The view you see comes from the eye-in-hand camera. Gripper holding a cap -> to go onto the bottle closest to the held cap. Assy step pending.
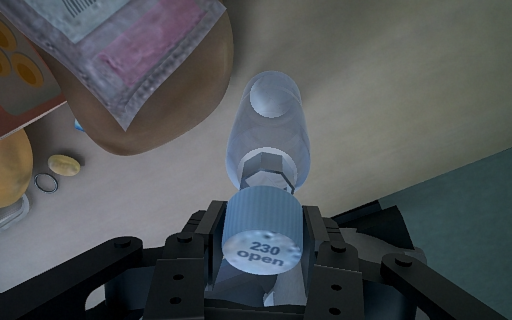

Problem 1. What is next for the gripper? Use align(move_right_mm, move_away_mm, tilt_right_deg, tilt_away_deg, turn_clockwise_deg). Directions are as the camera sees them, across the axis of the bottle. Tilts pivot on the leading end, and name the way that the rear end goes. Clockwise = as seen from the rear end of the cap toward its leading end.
align(0.2, 2.0, 0, -15, 0)

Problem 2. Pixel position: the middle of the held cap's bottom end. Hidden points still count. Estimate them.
(264, 211)

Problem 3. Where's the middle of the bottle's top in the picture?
(266, 193)

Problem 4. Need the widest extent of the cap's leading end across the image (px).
76

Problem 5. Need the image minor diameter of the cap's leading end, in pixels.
50

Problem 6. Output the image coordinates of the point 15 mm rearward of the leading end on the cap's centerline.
(262, 239)

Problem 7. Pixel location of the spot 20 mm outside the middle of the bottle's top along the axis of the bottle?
(264, 217)

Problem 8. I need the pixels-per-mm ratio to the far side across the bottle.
1.7

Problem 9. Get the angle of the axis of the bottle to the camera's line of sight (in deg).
32

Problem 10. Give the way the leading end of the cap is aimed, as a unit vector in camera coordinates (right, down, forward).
[0.07, -0.66, 0.75]

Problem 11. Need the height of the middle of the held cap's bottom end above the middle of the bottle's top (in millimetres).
18.1

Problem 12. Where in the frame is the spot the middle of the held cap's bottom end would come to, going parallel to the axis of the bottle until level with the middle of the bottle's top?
(265, 189)
